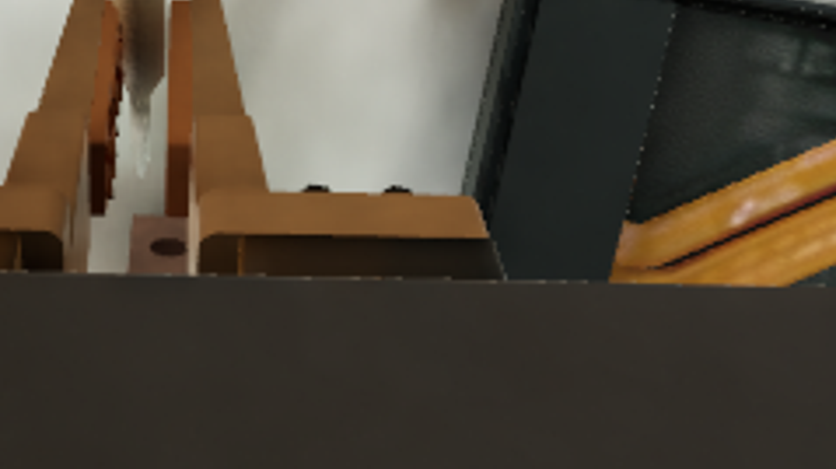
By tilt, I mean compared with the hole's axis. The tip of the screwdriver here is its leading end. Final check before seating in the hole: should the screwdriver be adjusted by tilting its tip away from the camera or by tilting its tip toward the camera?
It should be adjusted by tilting its tip 5° away from the camera.
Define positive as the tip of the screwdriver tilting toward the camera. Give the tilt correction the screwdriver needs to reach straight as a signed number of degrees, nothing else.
-5
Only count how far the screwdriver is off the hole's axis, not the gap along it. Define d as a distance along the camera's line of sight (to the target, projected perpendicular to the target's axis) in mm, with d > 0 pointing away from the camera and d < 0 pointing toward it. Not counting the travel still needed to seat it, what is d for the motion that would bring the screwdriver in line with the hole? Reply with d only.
18.5
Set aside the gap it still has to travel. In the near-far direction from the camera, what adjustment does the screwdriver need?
Move it farther from the camera.
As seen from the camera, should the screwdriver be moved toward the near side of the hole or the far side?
far
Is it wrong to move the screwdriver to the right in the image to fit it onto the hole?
No
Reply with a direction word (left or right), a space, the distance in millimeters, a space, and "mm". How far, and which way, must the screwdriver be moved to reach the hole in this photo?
right 4.7 mm
